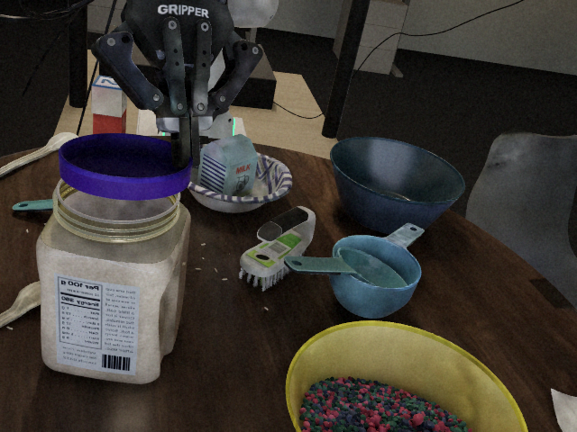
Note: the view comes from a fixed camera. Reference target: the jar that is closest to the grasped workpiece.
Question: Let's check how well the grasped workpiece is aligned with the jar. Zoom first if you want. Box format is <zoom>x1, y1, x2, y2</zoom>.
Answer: <zoom>20, 80, 260, 320</zoom>
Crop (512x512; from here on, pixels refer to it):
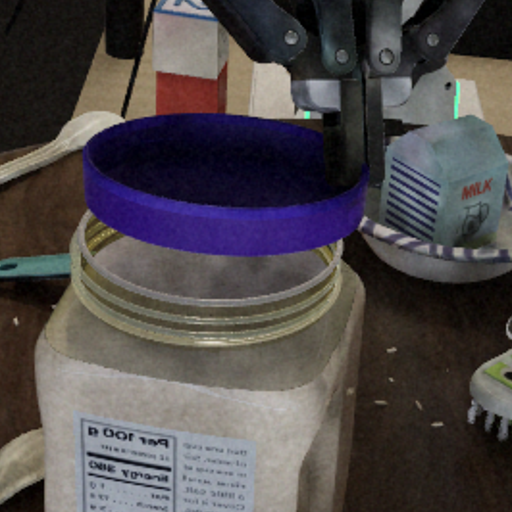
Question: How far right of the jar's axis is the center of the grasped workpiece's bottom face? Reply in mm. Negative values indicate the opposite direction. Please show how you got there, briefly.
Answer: Lower end at x=228, y=203, jar at x=213, y=231
Gap along the axis ≈ 7.4 mm
Pushed straight on, it lands at x=227, y=221
Its miss has a component of 13.5 px right
Scale that way ≈ 3.0 px/mm
Offset = 13.5 / 3.0 = 4.5 mm
Answer: 4.5
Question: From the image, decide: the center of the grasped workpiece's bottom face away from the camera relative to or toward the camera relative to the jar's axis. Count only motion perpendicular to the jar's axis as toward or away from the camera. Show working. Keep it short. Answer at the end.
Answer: Lower end at x=228, y=203, jar at x=213, y=231
Gap along the axis ≈ 7.4 mm
Pushed straight on, it lands at x=227, y=221
Its miss has a component of 10.7 px away from the camera
Scale that way ≈ 1.44 px/mm
Offset = 10.7 / 1.44 = 7.4 mm
Answer: away
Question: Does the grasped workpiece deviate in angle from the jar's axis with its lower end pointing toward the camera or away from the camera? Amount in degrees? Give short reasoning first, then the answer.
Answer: If it were straight, the grasped workpiece would be seen about 61° from end-on
It's seen about 68° from end-on
Its rear end leans 68 - 61 = 7° away from the camera, so its lower end points toward the camera
Answer: 7° toward
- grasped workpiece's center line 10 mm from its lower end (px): x=229, y=176
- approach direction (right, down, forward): [-0.18, 0.84, 0.51]
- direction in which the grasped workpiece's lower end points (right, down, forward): [-0.15, 0.90, 0.41]
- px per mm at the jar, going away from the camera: 1.5
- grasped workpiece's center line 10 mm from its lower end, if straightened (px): x=229, y=177
